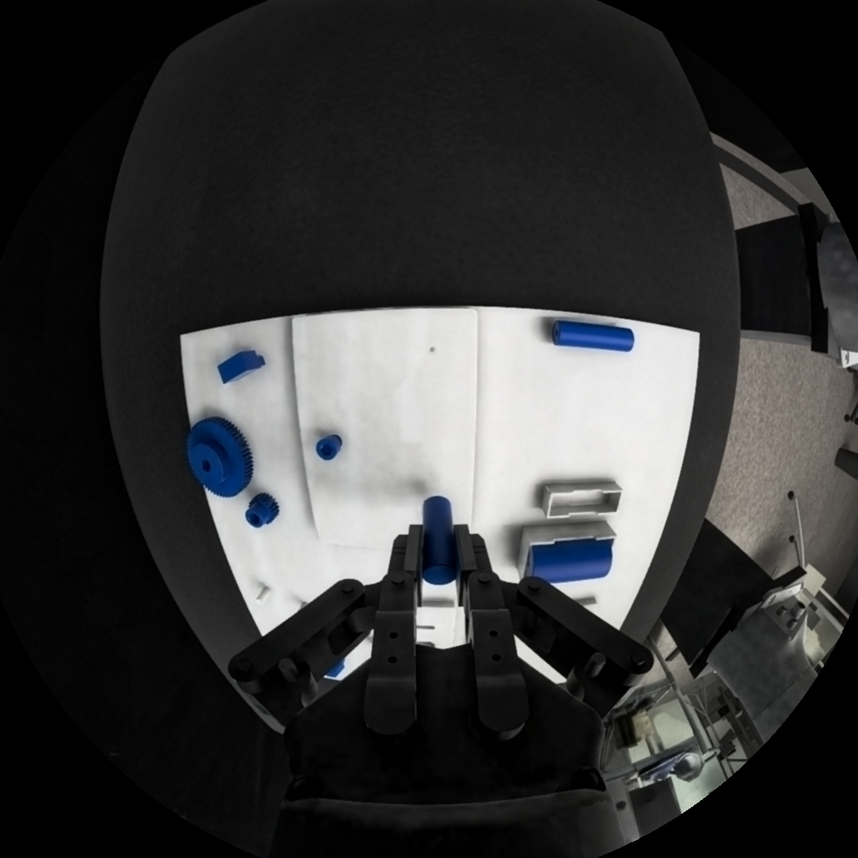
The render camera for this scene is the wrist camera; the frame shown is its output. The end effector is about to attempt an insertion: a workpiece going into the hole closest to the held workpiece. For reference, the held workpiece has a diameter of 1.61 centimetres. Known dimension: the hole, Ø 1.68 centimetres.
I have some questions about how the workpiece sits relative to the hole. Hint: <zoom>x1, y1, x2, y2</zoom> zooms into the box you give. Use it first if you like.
<zoom>340, 430, 500, 590</zoom>
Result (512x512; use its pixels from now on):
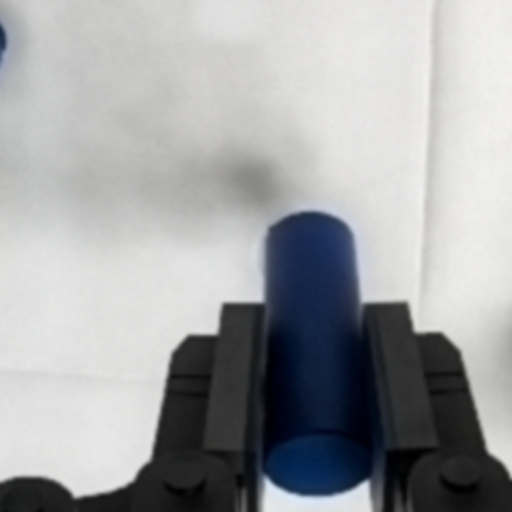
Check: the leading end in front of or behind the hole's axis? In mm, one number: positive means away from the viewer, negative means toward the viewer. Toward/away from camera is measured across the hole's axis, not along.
-10.8
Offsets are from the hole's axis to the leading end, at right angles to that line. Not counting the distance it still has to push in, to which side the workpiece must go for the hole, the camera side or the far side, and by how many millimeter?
To the far side, 10.8 mm.
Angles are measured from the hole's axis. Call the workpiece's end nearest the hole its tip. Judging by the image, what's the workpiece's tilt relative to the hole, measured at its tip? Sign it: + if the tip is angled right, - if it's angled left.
-4.4°
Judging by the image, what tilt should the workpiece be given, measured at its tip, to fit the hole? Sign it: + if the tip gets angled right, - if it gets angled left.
4.4°
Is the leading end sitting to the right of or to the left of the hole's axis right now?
Right
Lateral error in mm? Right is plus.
2.0 mm
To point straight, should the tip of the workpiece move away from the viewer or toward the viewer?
away
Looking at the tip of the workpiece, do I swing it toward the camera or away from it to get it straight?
Away
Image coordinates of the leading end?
[309, 244]
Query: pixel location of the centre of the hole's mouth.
[297, 257]
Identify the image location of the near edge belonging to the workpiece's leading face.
[313, 209]
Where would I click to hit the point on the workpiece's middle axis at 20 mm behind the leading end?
[313, 324]
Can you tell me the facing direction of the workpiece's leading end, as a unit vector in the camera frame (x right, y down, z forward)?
[-0.01, -0.45, 0.90]
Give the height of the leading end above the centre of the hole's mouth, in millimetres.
13.6
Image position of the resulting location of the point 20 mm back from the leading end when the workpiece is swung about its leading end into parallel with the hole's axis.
[305, 306]
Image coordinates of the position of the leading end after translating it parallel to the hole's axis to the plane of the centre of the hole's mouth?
[312, 209]
